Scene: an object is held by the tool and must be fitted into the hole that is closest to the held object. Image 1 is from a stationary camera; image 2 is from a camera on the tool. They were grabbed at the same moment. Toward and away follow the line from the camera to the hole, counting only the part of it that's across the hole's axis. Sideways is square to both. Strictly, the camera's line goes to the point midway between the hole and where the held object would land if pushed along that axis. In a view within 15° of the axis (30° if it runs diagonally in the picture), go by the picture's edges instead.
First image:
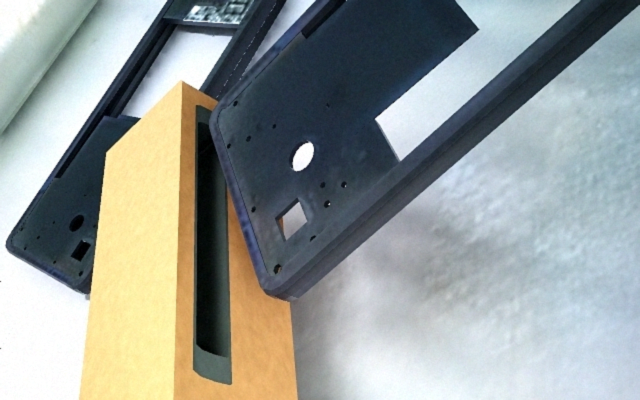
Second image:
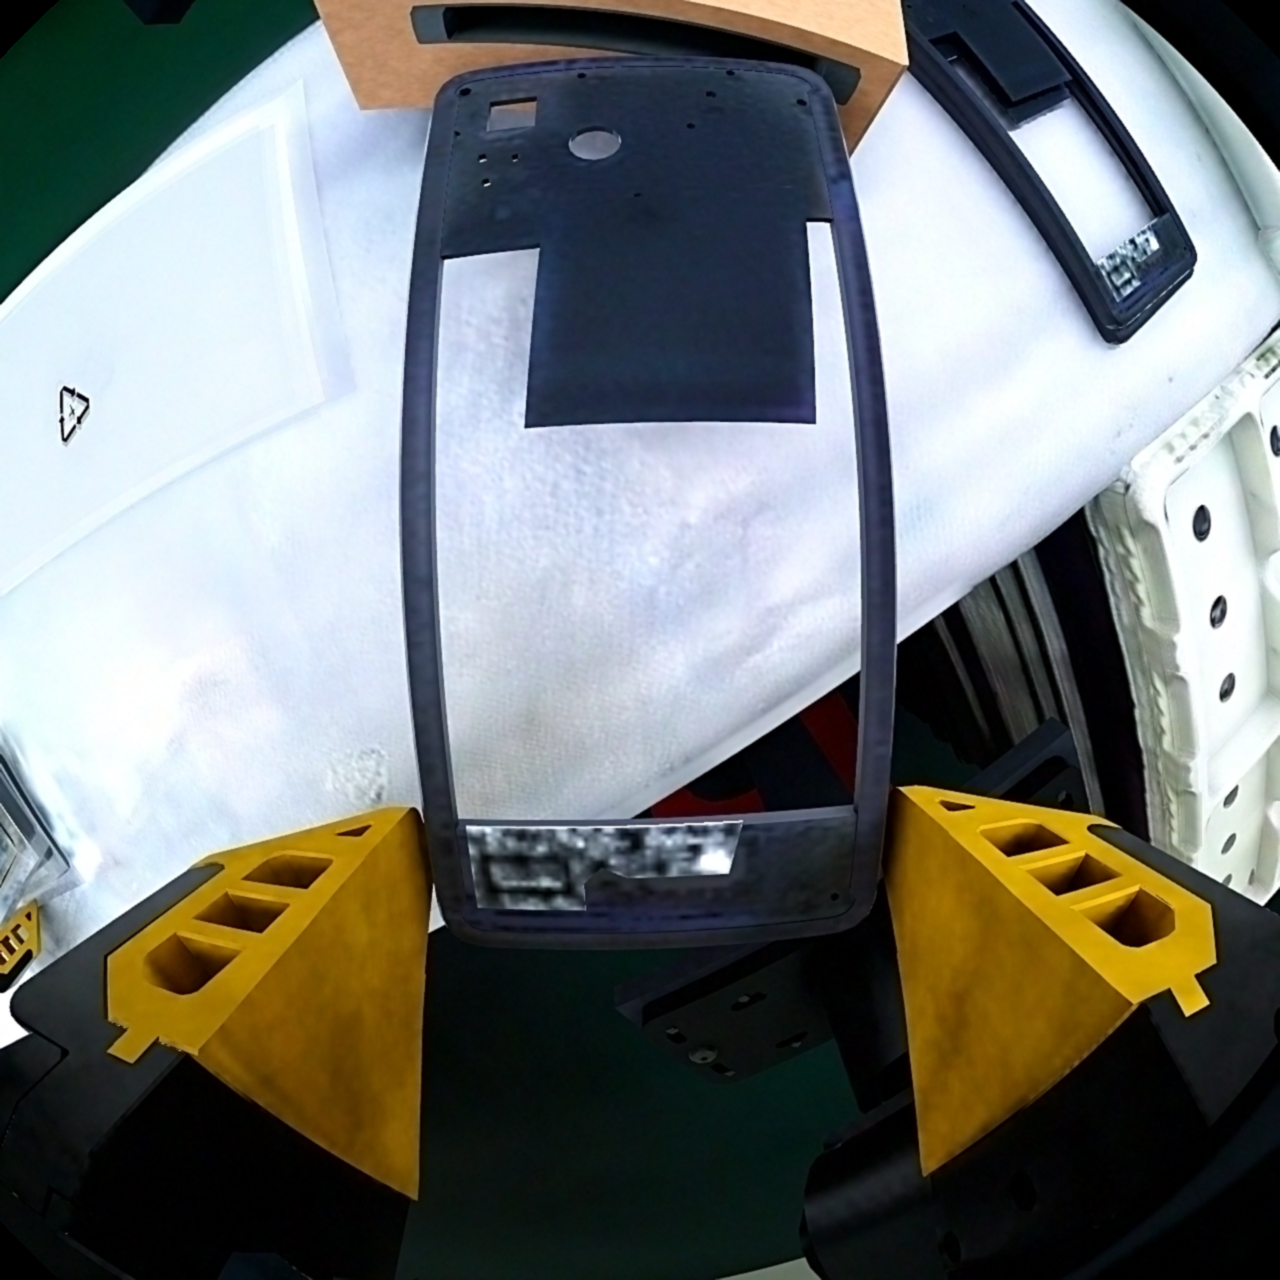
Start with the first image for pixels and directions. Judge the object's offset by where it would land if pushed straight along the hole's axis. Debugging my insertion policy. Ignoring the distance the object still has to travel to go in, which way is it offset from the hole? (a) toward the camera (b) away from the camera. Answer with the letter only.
b
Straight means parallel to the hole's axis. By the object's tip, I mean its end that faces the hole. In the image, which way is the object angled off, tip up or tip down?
Tip down
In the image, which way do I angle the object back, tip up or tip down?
Tip up
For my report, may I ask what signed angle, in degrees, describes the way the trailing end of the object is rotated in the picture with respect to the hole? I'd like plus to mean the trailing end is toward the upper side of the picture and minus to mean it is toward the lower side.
+5°
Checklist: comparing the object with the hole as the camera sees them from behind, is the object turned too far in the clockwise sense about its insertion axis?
No
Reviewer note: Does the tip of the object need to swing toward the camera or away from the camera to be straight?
The tip needs to swing 12° away from the camera.
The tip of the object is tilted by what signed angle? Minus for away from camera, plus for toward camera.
+12°
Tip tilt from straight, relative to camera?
12° toward the camera.
